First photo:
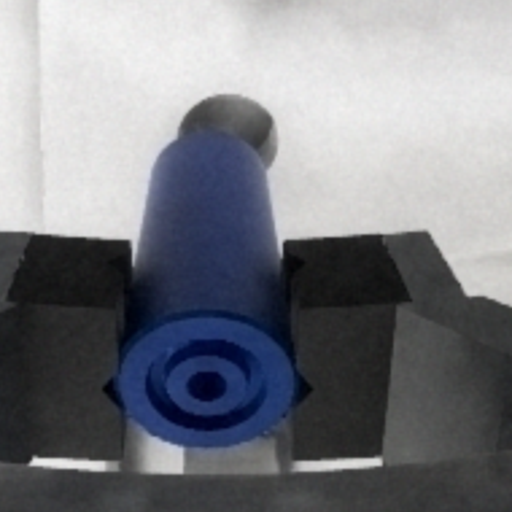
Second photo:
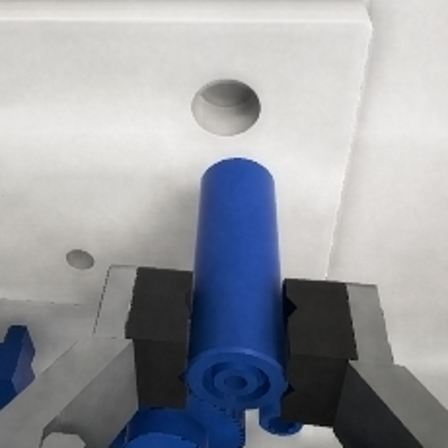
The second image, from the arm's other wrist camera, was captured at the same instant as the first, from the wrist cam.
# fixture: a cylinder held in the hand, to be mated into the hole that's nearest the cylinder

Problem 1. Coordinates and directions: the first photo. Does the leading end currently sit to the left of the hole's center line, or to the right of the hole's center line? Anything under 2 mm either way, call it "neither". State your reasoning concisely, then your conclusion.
Leading end at [208, 182], hole at [228, 141]
Gap along the axis ≈ 26.4 mm
Pushed straight in, it lands at [208, 126]
Its miss has a component of 19.3 px to the left
Scale that way ≈ 6.04 px/mm
Offset = 19.3 / 6.04 = 3.2 mm
=> left
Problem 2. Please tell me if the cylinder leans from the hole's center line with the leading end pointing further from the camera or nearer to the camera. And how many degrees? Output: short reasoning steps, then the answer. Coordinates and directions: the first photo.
Leading end at [208, 182]
30 mm back along its center line: [207, 285]
If it were straight, that would be at [209, 280]
The difference has a component of 5.2 px further from the camera
At about 7.95 px/mm, that's 5.2 / 7.95 = 0.7 mm
Its rear end leans asin(0.7 / 30) = 1° that way, so its leading end points nearer to the camera
=> 1 degree nearer
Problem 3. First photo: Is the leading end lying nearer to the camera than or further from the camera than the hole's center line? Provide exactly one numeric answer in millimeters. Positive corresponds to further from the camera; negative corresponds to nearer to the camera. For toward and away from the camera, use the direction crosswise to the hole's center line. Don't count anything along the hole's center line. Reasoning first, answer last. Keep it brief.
The first photo: leading end at [208, 182], hole at [228, 141]
The second photo: leading end at [237, 186], hole at [225, 109]
Let g be the gap along the axis, d the offset away from the first photo's camera, and s the offset to the right in the first photo
s ≈ -3.2 mm
In the first photo it looks 5.7 mm out along the axis: 0.32 g + 0.95 d + 0.03 s = 5.7
In the second photo it looks 16.7 mm out along the axis: 0.55 g - 0.83 d + 0.05 s = 16.7
Solving: g = 26.4 mm, d = -2.8 mm
=> -2.8
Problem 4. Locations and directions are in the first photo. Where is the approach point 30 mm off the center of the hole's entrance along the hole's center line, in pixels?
[233, 210]
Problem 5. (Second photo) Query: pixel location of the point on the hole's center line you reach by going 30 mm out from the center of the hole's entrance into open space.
[221, 186]
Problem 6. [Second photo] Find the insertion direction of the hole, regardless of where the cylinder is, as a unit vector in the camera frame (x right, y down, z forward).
[0.16, -0.61, 0.78]
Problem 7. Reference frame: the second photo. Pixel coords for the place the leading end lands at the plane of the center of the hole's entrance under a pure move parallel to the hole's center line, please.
[238, 118]
